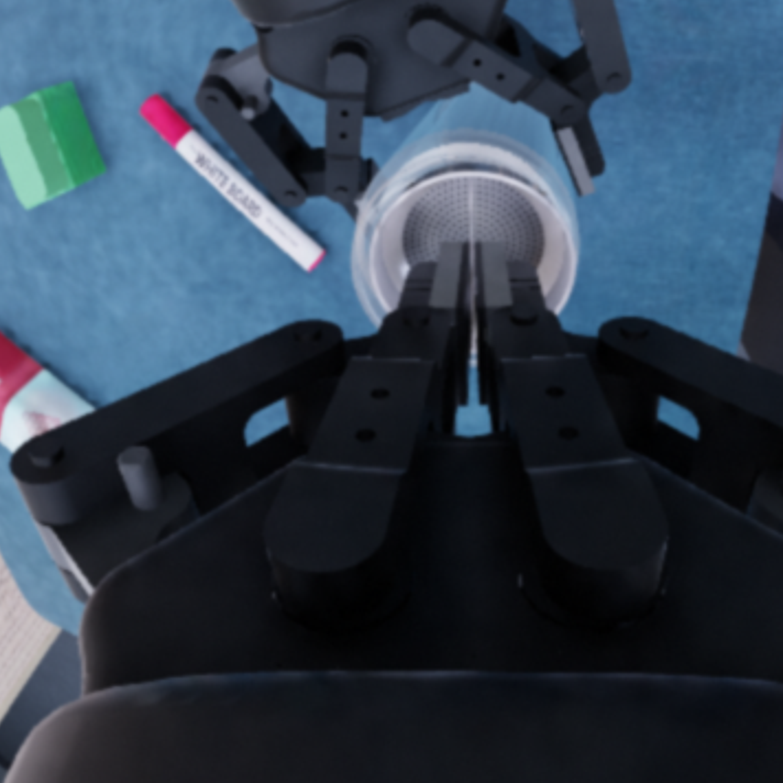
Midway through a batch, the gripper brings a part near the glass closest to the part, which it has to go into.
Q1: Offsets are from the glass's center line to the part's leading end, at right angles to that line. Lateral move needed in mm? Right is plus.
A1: -1.8 mm
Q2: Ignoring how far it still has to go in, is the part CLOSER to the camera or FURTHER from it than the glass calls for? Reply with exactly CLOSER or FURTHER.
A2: CLOSER
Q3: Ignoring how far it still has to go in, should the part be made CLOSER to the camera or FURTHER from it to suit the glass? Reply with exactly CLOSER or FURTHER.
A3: FURTHER
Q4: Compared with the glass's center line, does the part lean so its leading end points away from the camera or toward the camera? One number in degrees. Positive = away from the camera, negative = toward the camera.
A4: -3
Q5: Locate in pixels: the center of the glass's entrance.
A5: (457, 275)
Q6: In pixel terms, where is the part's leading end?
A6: (473, 242)
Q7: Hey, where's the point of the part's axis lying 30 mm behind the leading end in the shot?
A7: (470, 302)
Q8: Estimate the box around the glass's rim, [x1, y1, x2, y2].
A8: [360, 182, 557, 359]
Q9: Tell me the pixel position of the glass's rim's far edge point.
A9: (435, 356)
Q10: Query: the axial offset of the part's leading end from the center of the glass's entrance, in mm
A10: 5.7 mm
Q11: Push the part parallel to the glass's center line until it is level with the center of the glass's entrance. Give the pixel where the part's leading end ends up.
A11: (475, 234)
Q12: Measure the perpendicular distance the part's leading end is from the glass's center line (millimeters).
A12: 13.5 mm
